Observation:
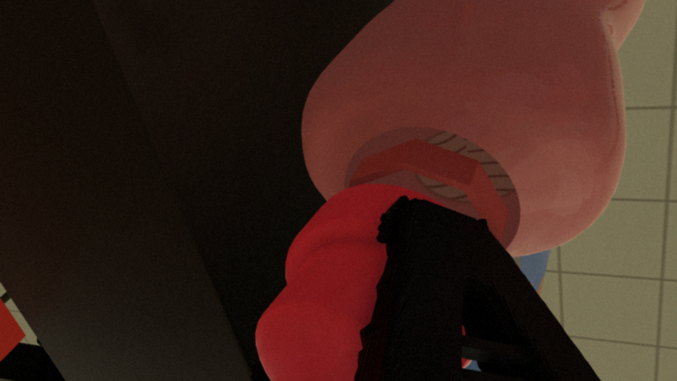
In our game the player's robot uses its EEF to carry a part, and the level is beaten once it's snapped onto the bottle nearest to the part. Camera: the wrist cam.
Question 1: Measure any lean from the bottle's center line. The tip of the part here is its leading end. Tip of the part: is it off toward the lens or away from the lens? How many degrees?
Away from the lens, 3°
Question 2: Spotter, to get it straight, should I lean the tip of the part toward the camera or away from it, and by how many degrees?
Toward the camera, 3°
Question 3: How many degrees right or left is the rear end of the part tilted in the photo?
7° left.
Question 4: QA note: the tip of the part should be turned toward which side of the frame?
Left
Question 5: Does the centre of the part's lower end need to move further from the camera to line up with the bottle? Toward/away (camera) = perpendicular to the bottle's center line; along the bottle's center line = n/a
no
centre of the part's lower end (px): [398, 271]
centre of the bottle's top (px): [415, 232]
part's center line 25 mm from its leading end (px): [336, 368]
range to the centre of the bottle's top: 12.1 cm
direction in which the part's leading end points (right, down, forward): [0.45, -0.50, 0.74]
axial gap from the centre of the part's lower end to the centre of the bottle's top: 6.4 mm
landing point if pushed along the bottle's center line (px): [408, 248]
